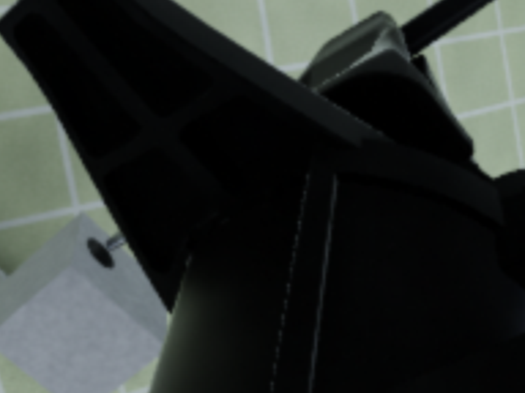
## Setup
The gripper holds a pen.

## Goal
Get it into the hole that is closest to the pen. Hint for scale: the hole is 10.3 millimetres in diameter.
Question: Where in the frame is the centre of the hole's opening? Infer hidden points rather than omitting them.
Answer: (100, 253)
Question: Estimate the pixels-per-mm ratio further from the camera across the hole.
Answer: 1.3
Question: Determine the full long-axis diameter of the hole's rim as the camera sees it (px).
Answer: 35 px
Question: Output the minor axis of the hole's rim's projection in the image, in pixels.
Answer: 14 px
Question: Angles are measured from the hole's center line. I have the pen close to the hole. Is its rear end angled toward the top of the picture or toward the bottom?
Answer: Bottom
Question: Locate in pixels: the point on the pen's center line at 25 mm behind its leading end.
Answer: (171, 203)
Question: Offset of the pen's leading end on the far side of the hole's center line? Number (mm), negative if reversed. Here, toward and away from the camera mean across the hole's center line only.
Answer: -0.2
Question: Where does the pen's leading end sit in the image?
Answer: (108, 246)
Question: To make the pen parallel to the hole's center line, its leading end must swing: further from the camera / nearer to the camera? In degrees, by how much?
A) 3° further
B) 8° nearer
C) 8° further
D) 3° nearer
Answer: B
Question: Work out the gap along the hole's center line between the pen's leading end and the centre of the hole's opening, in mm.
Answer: 3.6 mm
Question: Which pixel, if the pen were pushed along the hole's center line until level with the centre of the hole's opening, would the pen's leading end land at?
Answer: (100, 253)
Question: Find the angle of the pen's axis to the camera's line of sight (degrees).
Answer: 60°
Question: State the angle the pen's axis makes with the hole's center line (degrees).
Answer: 9°
